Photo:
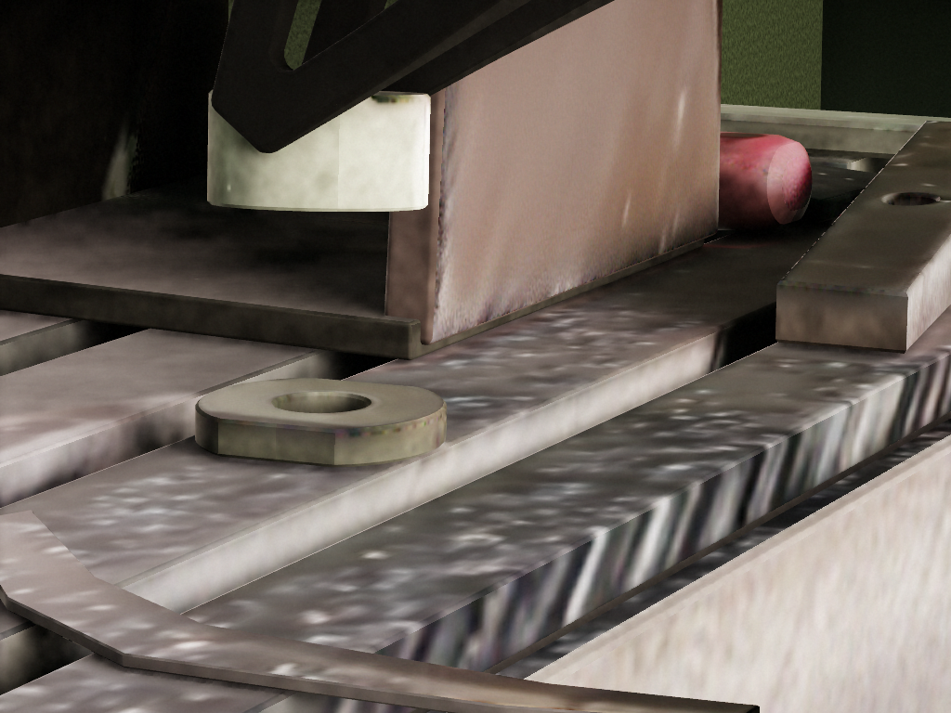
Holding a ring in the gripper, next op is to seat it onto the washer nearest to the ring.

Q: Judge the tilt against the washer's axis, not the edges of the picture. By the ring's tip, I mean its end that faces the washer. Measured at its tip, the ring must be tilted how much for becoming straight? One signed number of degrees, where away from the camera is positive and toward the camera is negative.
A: +6.1°
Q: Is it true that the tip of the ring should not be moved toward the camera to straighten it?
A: Yes
